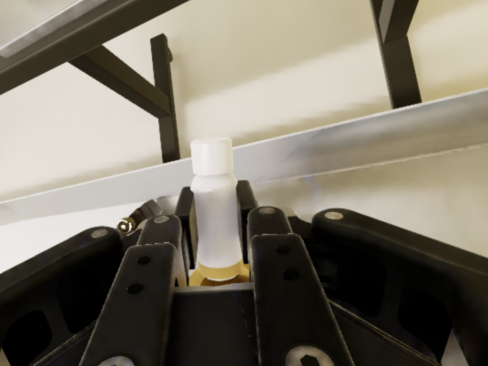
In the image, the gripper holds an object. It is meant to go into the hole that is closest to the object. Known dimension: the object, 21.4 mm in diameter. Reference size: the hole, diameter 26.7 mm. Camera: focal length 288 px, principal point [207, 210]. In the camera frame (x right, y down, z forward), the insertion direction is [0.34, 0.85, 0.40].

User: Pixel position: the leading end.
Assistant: [220, 270]
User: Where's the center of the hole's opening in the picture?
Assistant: [224, 281]
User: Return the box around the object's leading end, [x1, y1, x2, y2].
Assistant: [199, 260, 241, 282]
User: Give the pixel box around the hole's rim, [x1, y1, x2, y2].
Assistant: [199, 264, 251, 302]
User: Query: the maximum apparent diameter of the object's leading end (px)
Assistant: 42 px
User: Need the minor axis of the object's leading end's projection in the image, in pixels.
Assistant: 22 px
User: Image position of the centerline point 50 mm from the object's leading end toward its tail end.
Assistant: [213, 169]
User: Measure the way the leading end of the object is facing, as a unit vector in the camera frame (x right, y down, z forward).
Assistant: [0.08, 0.95, 0.31]
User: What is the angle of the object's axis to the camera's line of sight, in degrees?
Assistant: 60°
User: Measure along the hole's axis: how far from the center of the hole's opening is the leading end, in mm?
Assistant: 7 mm
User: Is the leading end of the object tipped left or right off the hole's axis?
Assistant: left
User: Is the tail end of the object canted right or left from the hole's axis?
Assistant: right
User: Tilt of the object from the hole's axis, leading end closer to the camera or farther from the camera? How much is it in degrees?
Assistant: closer, 4°
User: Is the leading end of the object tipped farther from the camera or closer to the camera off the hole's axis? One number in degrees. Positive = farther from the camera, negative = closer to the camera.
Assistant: -4
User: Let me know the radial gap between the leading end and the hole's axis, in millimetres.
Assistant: 0 mm
